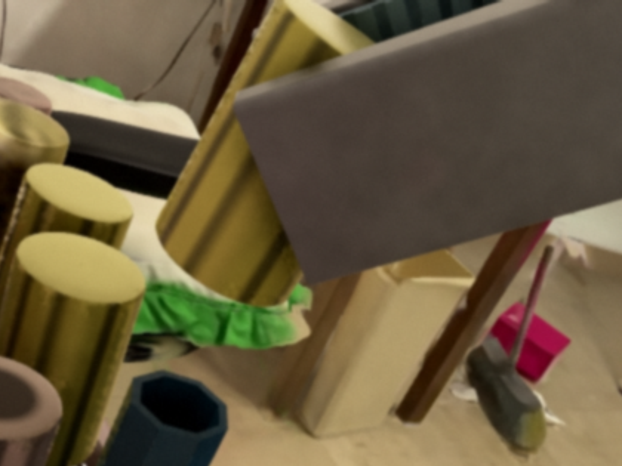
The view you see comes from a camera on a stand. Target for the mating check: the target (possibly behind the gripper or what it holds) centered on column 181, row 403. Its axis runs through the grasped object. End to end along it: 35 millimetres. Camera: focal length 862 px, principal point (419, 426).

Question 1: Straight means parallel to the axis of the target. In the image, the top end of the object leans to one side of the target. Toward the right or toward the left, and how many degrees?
Toward the right, 5°
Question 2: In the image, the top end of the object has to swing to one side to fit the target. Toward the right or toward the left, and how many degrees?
Toward the left, 5°
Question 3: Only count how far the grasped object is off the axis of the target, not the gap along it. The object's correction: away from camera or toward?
Toward the camera.
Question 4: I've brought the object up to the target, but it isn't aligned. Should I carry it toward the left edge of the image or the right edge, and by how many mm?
The right edge, 3.1 mm
